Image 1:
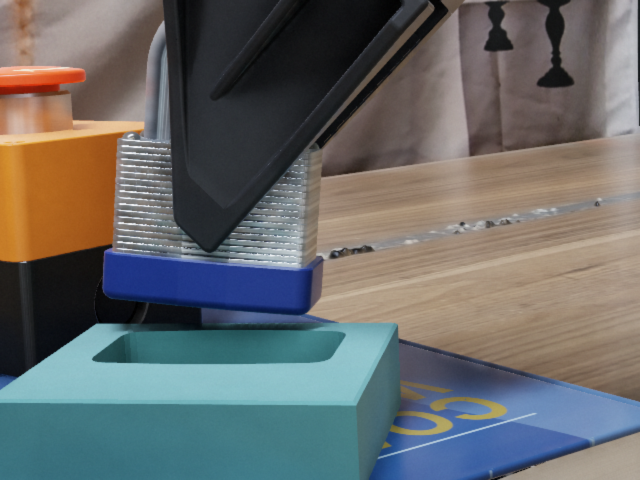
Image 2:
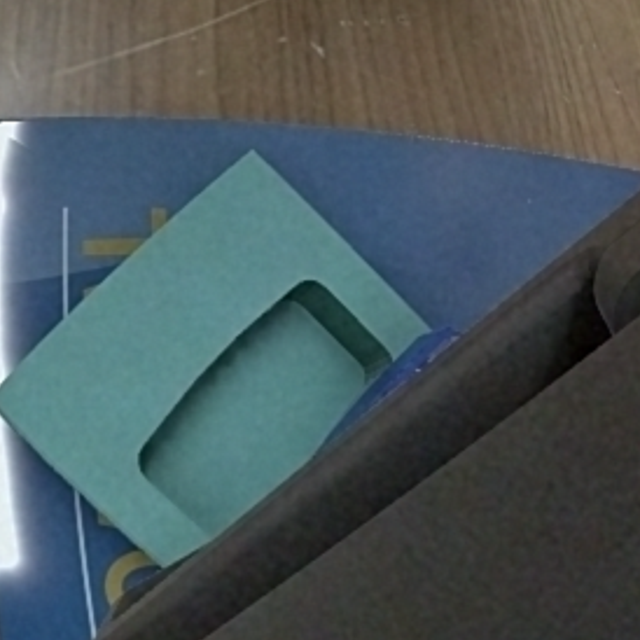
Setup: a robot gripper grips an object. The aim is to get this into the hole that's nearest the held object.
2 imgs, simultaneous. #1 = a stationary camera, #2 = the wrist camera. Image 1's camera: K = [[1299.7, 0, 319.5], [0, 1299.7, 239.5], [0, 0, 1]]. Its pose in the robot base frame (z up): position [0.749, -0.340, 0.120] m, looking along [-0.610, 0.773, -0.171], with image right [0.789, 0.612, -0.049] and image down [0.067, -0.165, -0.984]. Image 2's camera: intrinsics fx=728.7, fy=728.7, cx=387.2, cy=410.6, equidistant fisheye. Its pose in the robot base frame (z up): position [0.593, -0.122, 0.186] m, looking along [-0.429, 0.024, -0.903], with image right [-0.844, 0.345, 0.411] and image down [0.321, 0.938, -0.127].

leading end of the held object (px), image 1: (213, 300)
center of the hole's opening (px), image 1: (221, 346)
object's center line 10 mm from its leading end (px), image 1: (215, 260)
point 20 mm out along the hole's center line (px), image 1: (215, 261)
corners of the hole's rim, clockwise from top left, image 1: (83, 364), (128, 330), (349, 329), (327, 364)
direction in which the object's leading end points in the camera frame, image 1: [-0.06, 0.99, 0.13]
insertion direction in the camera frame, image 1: [0.05, 0.98, 0.17]
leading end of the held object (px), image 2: (389, 458)
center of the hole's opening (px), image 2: (272, 409)
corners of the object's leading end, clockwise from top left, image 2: (419, 323), (501, 408), (357, 595), (260, 513)
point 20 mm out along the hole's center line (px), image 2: (302, 394)
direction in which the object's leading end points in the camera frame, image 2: [-0.39, 0.01, 0.92]
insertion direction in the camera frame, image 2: [-0.41, 0.13, 0.90]
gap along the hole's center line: 5.4 mm
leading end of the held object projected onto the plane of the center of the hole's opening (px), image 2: (378, 459)
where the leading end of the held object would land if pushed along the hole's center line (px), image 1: (214, 321)
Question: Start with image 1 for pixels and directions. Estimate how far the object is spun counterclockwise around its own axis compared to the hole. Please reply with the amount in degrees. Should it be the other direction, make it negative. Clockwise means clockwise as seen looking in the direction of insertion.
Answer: +2
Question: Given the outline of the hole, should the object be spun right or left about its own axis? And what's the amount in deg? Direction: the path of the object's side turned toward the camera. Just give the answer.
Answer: 2° left
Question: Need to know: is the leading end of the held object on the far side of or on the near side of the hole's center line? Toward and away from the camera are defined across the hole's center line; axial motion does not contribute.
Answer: far side
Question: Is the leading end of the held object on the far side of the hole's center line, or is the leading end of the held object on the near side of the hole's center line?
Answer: far side
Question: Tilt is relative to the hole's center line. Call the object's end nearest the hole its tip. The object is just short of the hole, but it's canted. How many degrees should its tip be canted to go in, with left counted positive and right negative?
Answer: -7°
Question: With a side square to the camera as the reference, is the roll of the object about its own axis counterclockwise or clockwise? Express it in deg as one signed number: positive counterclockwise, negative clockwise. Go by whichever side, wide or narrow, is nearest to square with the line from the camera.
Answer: -13
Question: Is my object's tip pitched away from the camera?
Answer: No.
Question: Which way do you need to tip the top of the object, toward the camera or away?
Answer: toward
